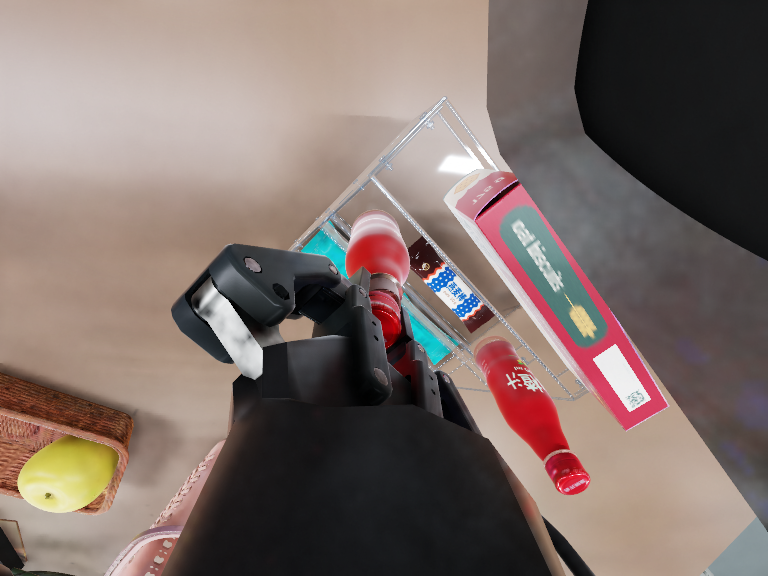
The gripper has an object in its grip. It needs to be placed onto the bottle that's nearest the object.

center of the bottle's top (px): (380, 307)
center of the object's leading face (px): (374, 313)
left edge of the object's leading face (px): (349, 314)
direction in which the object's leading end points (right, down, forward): [-0.01, -0.39, 0.92]
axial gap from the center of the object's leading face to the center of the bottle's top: 7.4 mm
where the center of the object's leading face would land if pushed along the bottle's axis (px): (374, 307)
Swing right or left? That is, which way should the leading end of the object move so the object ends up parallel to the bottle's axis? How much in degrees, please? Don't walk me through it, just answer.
2.2° left
